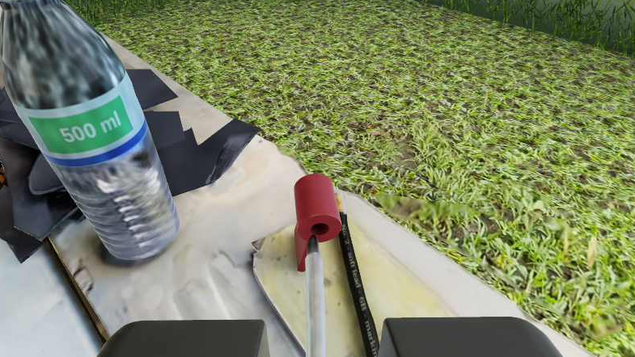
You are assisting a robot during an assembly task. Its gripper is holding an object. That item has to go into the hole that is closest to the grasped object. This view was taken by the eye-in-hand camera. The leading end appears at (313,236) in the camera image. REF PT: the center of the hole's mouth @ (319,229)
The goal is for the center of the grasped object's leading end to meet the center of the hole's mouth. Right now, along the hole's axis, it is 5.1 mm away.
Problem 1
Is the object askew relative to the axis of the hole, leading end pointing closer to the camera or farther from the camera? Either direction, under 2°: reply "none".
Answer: Farther

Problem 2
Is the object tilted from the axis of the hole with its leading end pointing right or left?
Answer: Right
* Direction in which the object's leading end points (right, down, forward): [0.02, -0.41, 0.91]
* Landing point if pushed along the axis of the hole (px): (312,230)
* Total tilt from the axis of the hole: 18°
